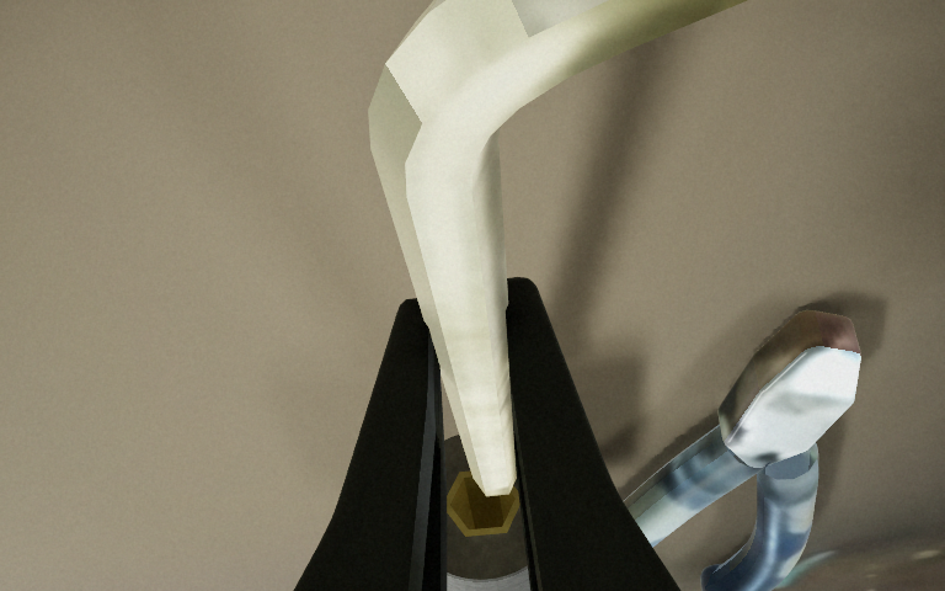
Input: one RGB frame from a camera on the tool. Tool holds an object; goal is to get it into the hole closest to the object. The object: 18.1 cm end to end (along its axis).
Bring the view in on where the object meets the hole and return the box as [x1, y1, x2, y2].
[450, 380, 630, 560]
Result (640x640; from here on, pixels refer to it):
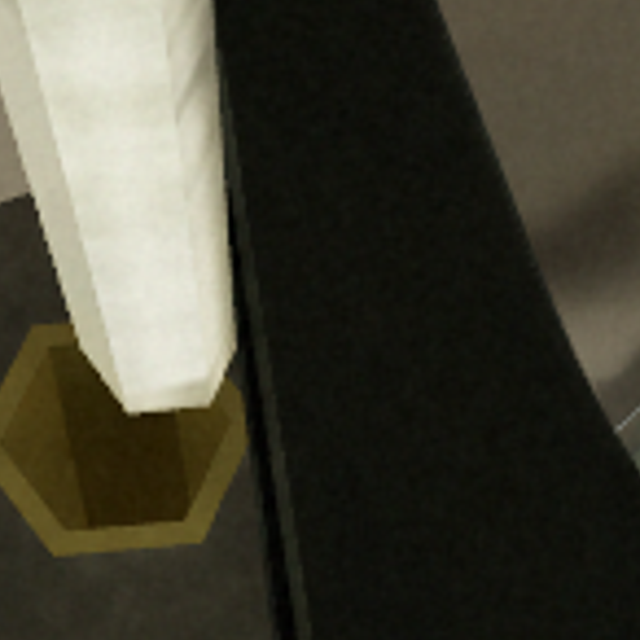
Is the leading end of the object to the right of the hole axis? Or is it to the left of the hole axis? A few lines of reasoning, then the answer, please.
Leading end at [161, 338], hole at [115, 432]
Gap along the axis ≈ 7.2 mm
Pushed straight in, it lands at [170, 389]
Its miss has a component of 62.0 px right
Scale that way ≈ 16.76 px/mm
Offset = 62.0 / 16.76 = 3.7 mm
Final answer: Right
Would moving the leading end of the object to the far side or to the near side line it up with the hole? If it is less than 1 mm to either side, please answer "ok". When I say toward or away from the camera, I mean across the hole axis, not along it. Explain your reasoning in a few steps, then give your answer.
Leading end at [161, 338], hole at [115, 432]
Gap along the axis ≈ 7.2 mm
Pushed straight in, it lands at [170, 389]
Its miss has a component of 32.3 px to the far side
Scale that way ≈ 15.57 px/mm
Offset = 32.3 / 15.57 = 2.1 mm
Final answer: Near side
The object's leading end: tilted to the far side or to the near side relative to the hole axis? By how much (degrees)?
Far side, 16 degrees
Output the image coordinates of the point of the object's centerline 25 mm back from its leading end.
[148, 259]
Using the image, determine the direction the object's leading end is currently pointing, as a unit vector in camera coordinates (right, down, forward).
[0.05, 0.32, 0.95]
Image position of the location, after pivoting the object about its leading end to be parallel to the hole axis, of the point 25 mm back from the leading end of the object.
[129, 138]
